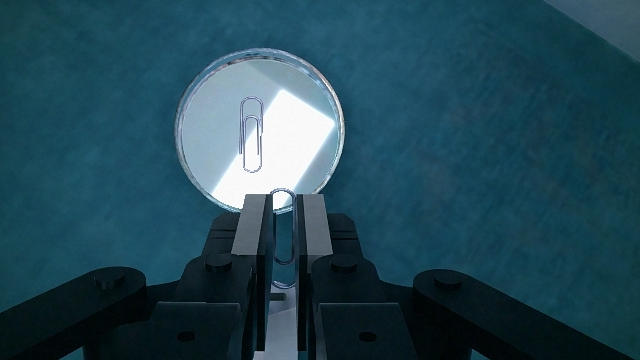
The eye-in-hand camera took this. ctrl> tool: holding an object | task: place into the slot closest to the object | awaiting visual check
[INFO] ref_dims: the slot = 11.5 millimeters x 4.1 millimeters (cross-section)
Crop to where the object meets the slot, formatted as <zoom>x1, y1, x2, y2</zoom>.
<zoom>200, 190, 350, 340</zoom>
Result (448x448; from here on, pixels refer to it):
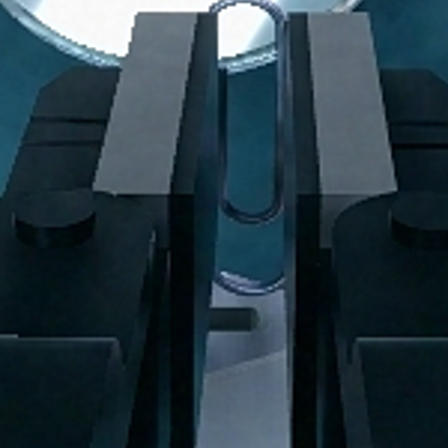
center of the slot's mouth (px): (193, 318)
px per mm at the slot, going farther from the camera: 5.8
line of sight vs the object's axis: 60 degrees
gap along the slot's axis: 1.3 mm
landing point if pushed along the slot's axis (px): (249, 308)
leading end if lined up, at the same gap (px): (193, 305)
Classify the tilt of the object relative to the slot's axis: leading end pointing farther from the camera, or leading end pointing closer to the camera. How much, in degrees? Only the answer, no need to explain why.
0 degrees
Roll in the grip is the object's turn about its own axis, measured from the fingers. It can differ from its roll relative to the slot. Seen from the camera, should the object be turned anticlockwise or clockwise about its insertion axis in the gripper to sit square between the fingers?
Anticlockwise
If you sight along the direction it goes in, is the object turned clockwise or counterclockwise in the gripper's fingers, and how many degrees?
Clockwise, 6 degrees
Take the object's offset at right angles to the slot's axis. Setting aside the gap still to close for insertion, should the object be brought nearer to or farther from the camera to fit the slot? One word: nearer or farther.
nearer
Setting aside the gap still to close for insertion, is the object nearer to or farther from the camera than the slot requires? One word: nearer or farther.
farther
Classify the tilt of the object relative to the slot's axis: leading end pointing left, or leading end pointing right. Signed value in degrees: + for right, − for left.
0
